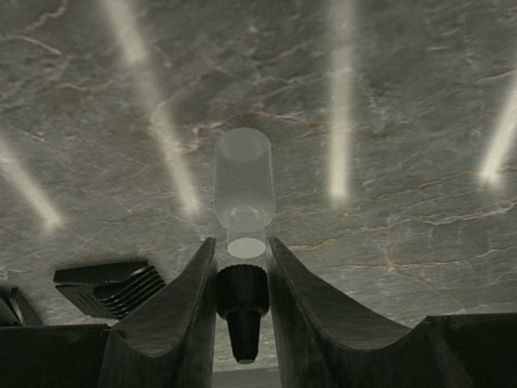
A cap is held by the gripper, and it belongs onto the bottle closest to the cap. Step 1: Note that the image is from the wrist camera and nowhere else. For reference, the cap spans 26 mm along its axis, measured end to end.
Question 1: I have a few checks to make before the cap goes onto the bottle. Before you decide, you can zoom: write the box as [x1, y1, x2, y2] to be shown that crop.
[110, 140, 340, 370]
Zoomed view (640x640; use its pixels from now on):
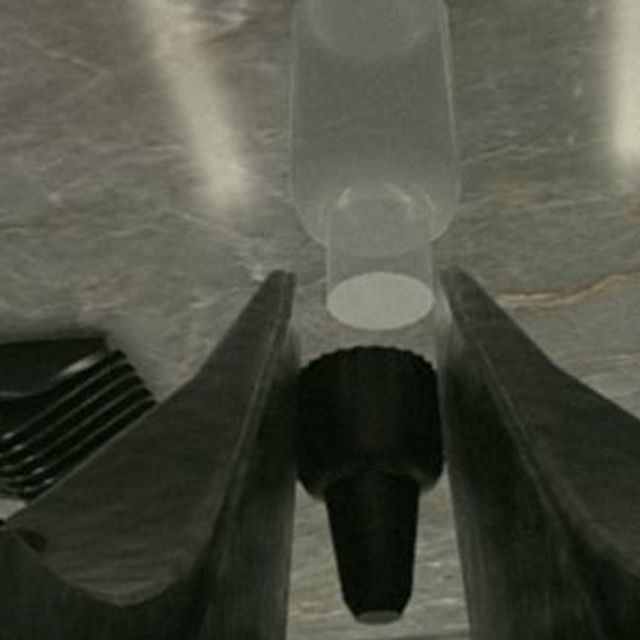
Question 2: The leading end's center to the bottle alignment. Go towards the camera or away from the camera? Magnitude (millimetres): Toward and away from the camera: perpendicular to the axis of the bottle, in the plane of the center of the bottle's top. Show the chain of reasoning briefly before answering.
Leading end at (366, 377), bottle at (380, 302)
Gap along the axis ≈ 7.4 mm
Pushed straight on, it lands at (364, 318)
Its miss has a component of 16.2 px away from the camera
Scale that way ≈ 4.78 px/mm
Offset = 16.2 / 4.78 = 3.4 mm
Final answer: Towards, 3.4 mm
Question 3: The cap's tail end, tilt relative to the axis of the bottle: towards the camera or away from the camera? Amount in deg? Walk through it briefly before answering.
Leading end at (366, 377)
20 mm back along its center line: (375, 561)
If it were straight, that would be at (371, 559)
The difference has a component of 3.0 px away from the camera
At about 3.85 px/mm, that's 3.0 / 3.85 = 0.8 mm
Its tail end leans asin(0.8 / 20) = 2° that way, so its leading end points towards the camera
Final answer: Away, 2°
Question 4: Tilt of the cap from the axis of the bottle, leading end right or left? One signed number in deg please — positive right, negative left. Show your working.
Leading end at (366, 377)
20 mm back along its center line: (375, 561)
If it were straight, that would be at (371, 559)
The difference has a component of 4.6 px right
At about 10.15 px/mm, that's 4.6 / 10.15 = 0.5 mm
Its tail end leans asin(0.5 / 20) = 1° that way, so its leading end points left
Final answer: -1
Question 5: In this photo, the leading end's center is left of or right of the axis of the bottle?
Left
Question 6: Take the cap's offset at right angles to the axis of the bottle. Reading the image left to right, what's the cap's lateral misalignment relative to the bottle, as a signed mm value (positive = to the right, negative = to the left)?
-1.8 mm
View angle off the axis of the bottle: 58°
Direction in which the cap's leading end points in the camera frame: [-0.07, -0.81, 0.59]
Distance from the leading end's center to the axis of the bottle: 3.8 mm
